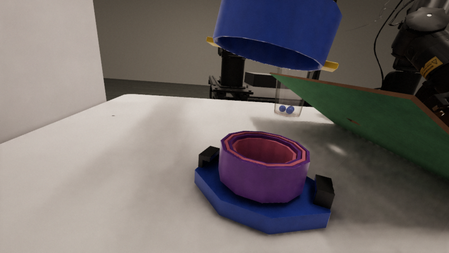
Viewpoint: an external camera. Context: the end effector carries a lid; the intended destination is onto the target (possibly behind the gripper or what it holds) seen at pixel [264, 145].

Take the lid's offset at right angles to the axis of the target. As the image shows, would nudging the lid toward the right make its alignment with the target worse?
No
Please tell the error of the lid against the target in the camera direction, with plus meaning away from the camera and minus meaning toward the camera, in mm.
+5 mm
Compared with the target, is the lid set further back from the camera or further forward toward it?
Further back
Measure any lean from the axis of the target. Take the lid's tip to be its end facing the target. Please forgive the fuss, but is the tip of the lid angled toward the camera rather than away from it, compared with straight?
Yes
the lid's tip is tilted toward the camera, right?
yes
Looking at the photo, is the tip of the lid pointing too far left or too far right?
It's pointing too far left.
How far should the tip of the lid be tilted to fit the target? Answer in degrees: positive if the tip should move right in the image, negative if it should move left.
+9°
